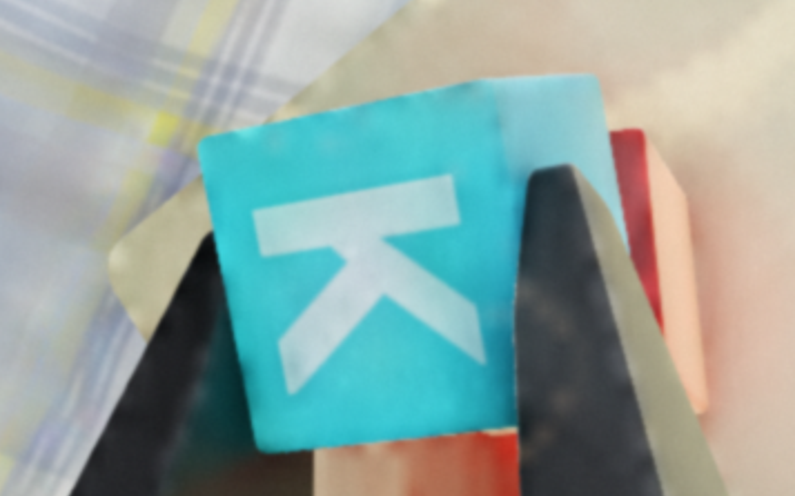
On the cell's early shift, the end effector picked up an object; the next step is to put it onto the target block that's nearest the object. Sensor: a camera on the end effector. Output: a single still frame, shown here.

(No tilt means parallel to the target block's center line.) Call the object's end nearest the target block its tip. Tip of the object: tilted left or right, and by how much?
Right by 6°
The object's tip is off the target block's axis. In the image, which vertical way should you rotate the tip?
Down
